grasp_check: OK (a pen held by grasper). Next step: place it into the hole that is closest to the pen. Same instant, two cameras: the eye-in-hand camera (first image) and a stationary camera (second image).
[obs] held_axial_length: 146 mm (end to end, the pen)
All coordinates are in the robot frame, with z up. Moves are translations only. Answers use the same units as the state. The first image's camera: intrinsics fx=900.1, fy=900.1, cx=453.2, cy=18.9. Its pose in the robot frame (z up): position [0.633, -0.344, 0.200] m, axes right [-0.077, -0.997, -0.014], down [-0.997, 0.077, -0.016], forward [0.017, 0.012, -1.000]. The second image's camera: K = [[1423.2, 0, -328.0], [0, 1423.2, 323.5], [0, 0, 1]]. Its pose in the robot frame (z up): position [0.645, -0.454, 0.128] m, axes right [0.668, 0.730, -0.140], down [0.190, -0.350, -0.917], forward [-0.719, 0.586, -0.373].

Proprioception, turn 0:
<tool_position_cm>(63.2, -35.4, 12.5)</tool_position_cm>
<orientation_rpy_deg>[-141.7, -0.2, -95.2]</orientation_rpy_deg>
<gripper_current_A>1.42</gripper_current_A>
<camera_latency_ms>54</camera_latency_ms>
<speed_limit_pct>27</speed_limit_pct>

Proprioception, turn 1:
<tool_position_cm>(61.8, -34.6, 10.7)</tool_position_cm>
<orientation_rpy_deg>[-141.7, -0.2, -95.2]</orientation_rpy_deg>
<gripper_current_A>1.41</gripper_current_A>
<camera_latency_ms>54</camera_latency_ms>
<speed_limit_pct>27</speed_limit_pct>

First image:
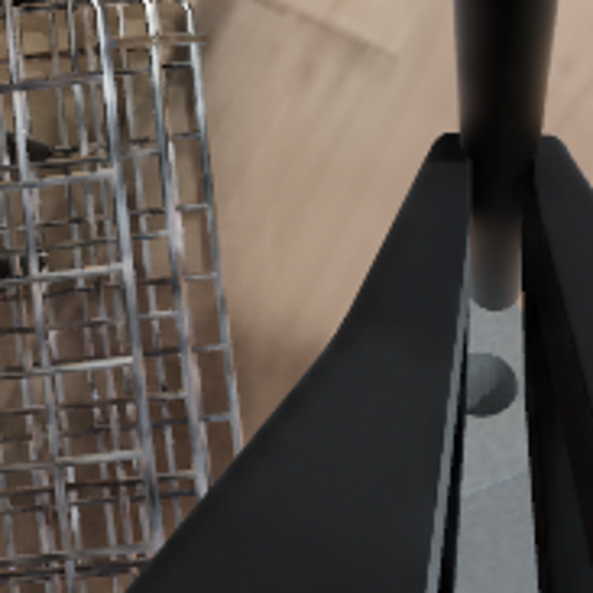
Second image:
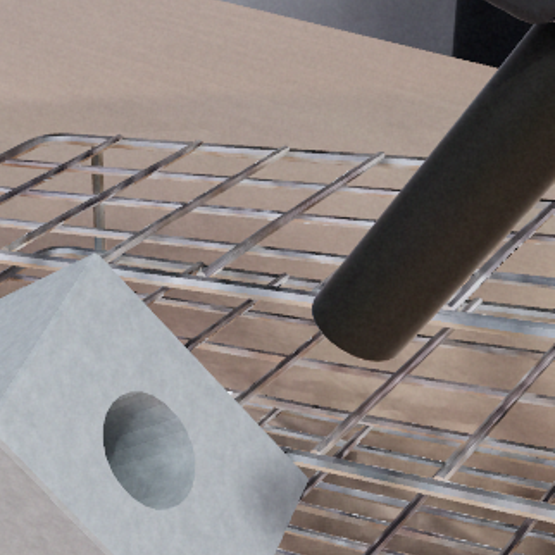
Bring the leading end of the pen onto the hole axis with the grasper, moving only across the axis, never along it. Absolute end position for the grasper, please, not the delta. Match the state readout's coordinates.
(62.1, -34.4, 10.3)

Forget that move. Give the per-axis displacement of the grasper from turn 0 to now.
(-1.4, 0.8, -1.8)
